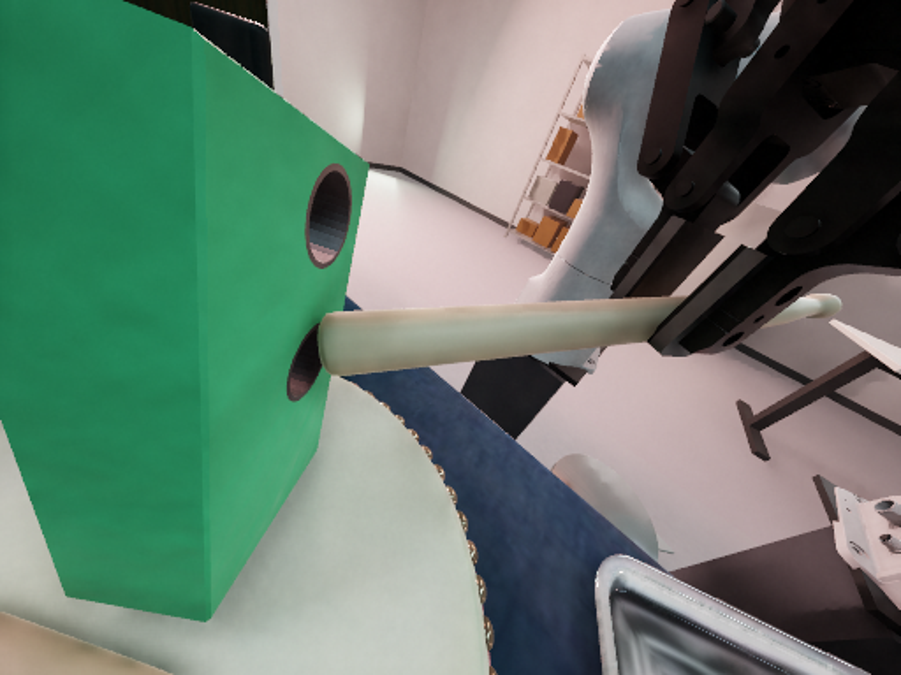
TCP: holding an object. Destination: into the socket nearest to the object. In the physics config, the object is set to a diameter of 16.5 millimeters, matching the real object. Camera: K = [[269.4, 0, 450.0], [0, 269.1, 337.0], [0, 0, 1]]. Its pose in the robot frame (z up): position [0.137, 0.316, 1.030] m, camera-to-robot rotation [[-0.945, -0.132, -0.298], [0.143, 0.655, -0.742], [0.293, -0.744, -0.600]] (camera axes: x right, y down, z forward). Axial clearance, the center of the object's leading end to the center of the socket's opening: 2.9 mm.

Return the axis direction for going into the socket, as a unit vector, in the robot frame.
[0.97, -0.26, 0.00]
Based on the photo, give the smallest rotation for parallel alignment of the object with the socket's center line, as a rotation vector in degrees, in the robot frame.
[-2, -9, -23]
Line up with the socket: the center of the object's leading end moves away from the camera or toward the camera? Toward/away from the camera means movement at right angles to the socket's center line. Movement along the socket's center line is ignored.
Away
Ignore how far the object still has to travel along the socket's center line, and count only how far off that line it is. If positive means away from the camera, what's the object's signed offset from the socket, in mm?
-5 mm
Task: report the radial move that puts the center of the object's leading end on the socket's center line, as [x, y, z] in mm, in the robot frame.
[0.0, -0.1, -7.1]
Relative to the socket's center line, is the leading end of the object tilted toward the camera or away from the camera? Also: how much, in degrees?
Toward, 8 degrees
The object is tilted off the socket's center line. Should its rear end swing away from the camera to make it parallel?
No
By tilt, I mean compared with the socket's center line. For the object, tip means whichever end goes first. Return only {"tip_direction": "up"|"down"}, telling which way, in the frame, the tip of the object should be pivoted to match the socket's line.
{"tip_direction": "up"}
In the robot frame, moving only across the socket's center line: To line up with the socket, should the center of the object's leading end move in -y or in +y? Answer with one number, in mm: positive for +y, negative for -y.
0
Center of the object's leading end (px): [321, 345]
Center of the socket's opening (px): [310, 361]
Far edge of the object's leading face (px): [326, 349]
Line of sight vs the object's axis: 82 degrees
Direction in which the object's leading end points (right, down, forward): [-0.95, 0.08, -0.30]
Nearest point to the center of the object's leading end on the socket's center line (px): [321, 364]
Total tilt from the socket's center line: 24 degrees
